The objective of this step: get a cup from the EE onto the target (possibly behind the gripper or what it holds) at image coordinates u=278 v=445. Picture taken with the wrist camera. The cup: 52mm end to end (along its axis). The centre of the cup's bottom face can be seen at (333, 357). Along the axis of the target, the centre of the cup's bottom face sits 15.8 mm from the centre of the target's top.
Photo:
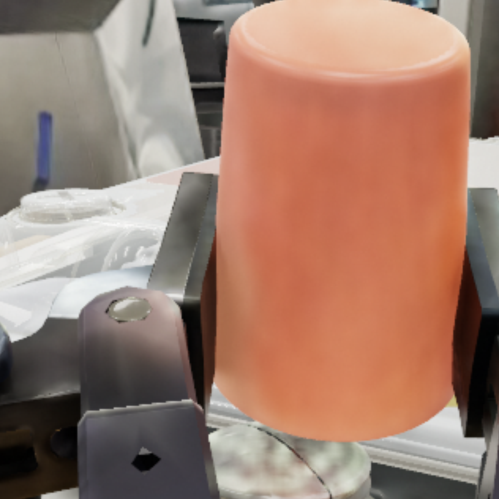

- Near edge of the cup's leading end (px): (334, 446)
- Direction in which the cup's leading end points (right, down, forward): [-0.04, 0.78, 0.62]
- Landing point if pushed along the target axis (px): (329, 446)
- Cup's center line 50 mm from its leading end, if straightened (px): (348, 25)
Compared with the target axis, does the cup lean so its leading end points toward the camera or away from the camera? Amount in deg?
Away, 17 degrees
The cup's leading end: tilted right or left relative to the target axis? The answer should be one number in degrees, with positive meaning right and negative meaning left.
0
